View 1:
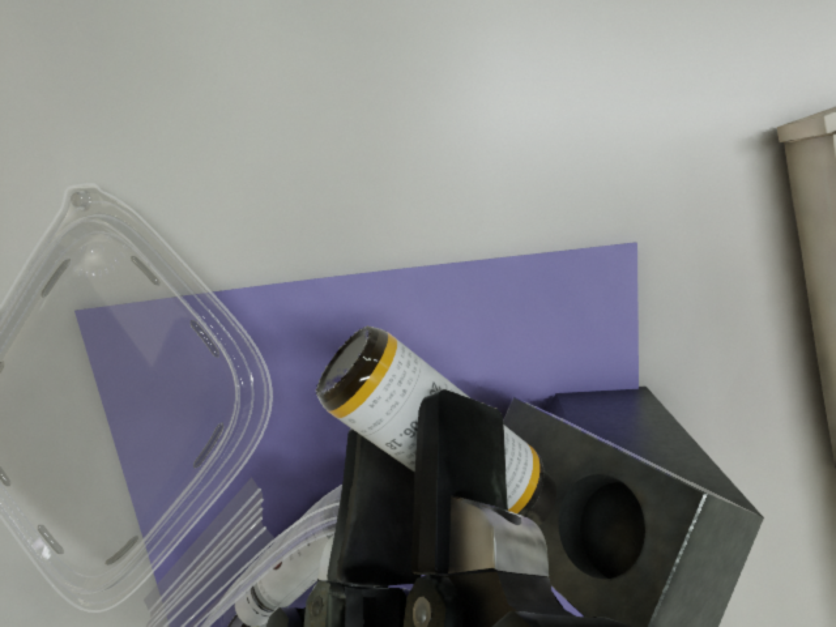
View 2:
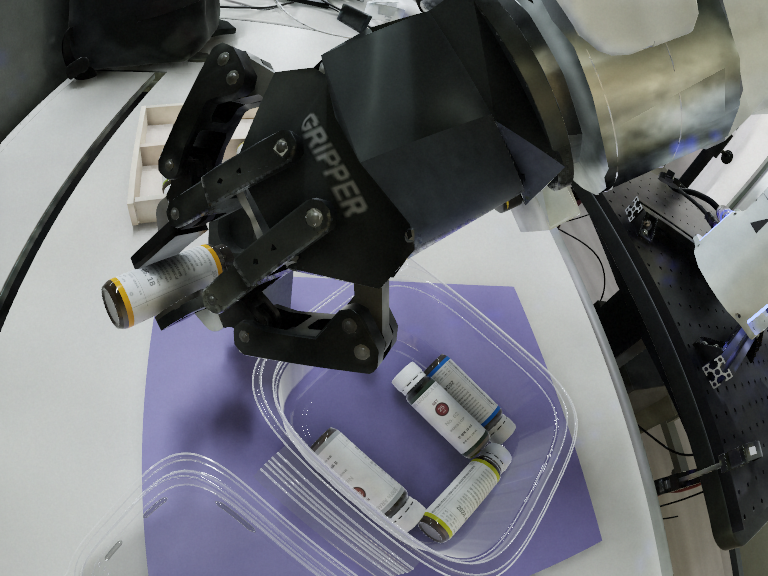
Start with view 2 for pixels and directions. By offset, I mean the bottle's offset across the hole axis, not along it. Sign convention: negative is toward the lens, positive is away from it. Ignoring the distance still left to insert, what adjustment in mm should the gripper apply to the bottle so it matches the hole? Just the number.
-2.2
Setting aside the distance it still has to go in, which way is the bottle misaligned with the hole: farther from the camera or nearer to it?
Farther
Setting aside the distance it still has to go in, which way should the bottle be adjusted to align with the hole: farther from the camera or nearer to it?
Nearer
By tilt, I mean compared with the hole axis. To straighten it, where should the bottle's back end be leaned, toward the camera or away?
It should be leaned toward the camera.
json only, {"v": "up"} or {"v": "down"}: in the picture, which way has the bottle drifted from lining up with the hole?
{"v": "down"}
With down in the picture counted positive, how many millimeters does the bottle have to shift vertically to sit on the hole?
-14.9 mm
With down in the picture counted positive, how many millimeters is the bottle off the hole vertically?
14.9 mm
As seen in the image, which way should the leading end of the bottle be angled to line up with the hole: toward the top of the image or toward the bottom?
bottom
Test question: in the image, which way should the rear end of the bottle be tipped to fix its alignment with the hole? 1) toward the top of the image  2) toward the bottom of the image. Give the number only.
1
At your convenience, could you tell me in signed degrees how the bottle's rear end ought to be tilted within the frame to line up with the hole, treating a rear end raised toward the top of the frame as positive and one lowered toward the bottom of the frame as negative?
+5°
